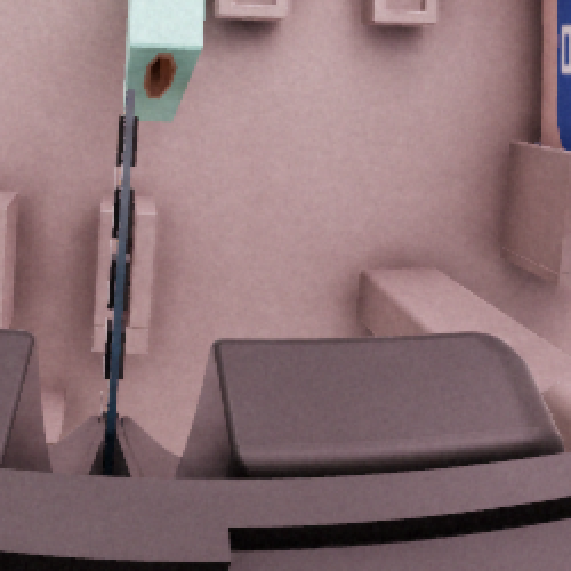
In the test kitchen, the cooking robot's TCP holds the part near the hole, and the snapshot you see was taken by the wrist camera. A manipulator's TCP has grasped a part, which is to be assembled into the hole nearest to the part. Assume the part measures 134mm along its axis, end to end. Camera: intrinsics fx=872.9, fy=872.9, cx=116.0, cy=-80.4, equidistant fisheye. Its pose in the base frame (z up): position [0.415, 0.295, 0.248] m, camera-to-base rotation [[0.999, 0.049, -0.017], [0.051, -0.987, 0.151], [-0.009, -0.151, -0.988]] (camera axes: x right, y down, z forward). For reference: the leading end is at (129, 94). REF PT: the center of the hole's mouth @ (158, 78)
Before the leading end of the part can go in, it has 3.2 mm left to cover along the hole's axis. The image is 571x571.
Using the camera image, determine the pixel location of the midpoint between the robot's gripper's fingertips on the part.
(107, 433)

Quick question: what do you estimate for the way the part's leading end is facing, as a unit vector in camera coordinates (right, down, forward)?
[0.06, -0.97, 0.26]

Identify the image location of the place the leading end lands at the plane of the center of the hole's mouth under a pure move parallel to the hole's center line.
(130, 78)

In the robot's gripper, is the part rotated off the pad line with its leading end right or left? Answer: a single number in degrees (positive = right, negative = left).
0

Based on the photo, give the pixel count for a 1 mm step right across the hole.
5.4

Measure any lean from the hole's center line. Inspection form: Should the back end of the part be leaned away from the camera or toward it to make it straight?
The back end should be leaned 8° toward the camera.

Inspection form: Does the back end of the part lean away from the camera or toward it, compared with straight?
The back end leans 8° away from the camera.

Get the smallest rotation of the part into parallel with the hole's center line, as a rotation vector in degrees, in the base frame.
[-8, 0, 0]

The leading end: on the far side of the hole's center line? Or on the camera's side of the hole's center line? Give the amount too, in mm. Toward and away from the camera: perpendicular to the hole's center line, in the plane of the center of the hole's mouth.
0.6 mm to the far side

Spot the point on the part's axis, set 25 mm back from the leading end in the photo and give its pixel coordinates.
(122, 227)

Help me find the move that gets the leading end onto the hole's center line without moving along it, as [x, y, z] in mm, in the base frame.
[5.3, 0.2, 0.7]

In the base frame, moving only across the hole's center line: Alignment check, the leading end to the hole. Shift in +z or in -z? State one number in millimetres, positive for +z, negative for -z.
+0.7

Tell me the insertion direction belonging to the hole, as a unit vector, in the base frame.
[0.00, 0.97, -0.25]

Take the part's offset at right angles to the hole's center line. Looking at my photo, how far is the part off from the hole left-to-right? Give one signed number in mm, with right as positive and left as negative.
-5.3 mm

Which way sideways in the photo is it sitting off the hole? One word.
left
